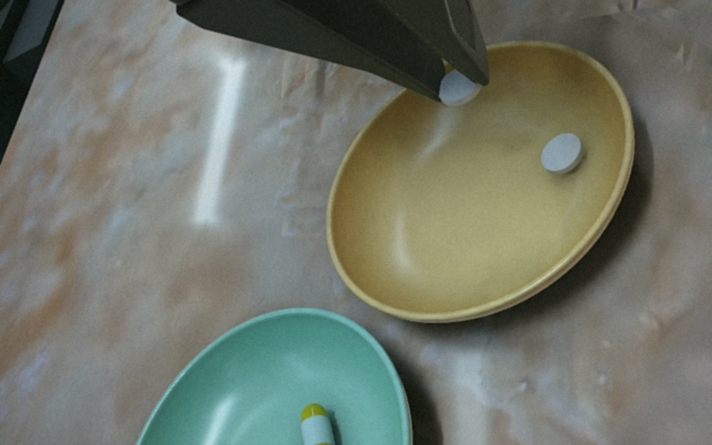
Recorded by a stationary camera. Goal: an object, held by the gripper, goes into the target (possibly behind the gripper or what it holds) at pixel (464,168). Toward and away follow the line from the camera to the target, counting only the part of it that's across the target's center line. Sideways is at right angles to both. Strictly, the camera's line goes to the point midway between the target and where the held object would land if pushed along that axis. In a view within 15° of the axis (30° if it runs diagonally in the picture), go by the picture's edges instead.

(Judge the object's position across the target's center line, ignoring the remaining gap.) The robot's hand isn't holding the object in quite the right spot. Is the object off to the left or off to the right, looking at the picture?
It's off to the right.

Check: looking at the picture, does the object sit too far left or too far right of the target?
Too far right

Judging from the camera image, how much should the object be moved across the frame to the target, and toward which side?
12.8 mm toward the left

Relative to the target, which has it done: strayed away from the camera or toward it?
away

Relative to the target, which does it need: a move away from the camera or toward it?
toward
